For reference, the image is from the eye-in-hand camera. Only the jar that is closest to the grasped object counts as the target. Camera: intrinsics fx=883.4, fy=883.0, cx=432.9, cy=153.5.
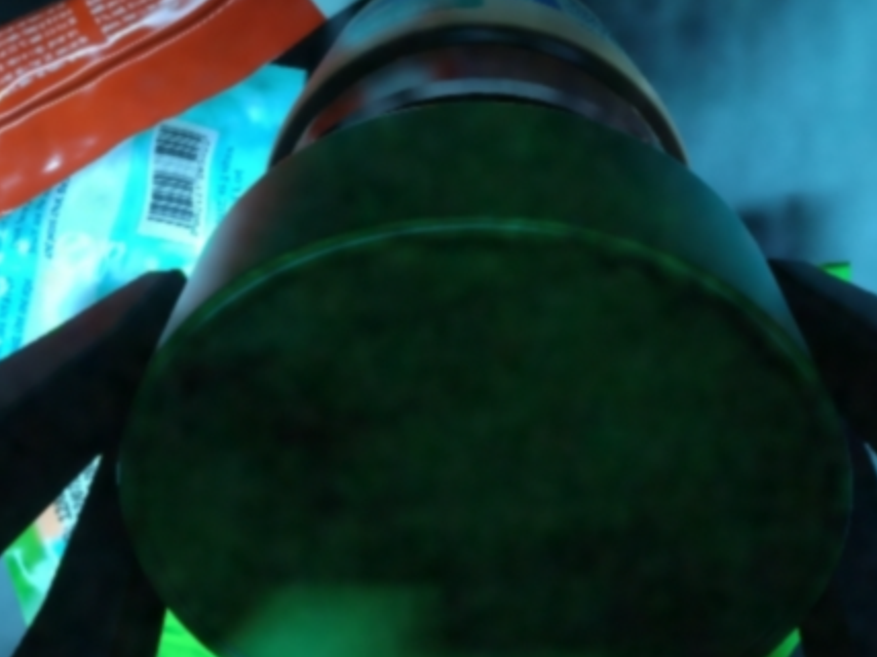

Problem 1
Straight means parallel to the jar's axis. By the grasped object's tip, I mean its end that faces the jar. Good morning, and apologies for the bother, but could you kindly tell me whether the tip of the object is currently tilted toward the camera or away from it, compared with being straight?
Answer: Toward
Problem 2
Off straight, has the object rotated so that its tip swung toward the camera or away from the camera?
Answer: Toward the camera
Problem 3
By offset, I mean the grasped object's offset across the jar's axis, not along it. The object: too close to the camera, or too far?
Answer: Too far
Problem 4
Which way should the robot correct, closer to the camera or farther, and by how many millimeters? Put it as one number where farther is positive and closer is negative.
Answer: -0.6 mm
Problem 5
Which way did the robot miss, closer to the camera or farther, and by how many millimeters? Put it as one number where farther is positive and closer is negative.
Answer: +0.6 mm
